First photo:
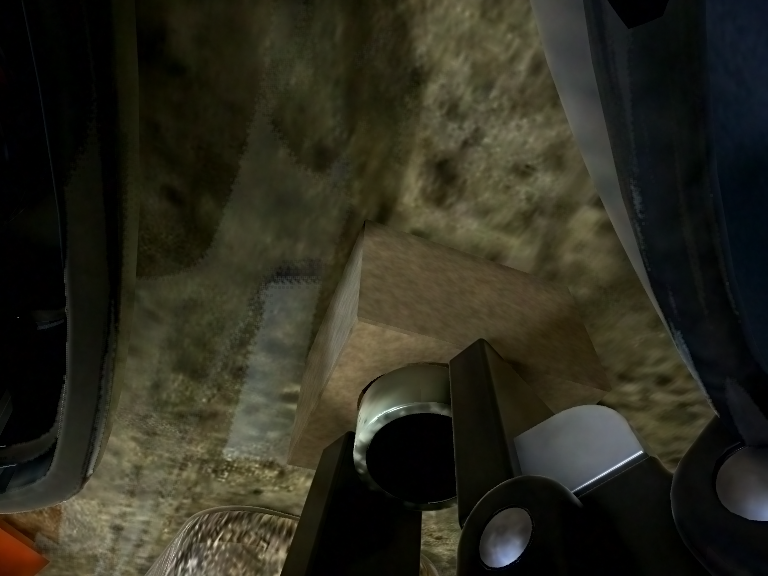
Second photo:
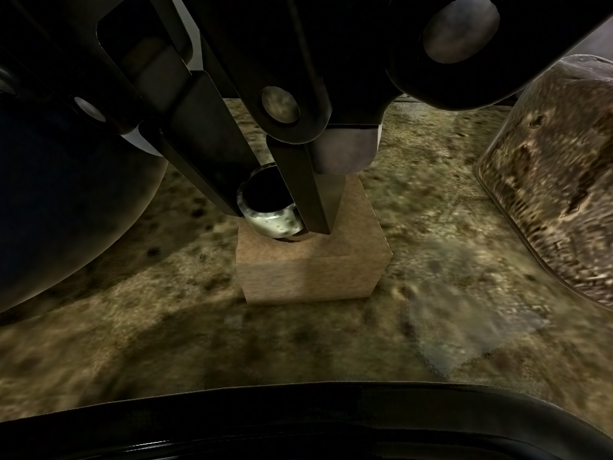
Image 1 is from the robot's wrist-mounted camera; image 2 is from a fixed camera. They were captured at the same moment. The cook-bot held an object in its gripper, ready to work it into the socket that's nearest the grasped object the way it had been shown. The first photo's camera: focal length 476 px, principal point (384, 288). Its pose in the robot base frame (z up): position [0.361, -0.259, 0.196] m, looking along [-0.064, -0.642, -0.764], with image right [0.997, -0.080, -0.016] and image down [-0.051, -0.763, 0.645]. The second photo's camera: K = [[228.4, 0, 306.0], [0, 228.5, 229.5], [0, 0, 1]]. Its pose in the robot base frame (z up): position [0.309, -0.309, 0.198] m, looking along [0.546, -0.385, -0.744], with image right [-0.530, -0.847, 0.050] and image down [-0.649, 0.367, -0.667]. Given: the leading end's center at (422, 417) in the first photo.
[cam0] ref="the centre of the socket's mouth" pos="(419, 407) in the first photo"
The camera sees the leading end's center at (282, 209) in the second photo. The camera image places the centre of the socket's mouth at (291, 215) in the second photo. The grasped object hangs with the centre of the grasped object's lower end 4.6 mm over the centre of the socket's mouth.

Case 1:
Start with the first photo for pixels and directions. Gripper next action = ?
Swing the object's rear end 15.8° away from the camera, pivoting on its leading end. Shift the object 3.3 mm away from the camera. Then slide it straight in.
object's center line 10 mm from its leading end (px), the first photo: (424, 457)
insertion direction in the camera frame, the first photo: [0.02, -0.64, 0.76]
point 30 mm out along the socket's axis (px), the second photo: (291, 135)
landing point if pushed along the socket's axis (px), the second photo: (282, 218)
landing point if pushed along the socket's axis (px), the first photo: (421, 397)
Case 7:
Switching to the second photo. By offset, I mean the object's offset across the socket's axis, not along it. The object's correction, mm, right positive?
3.2 mm
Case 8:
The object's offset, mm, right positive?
-3.2 mm
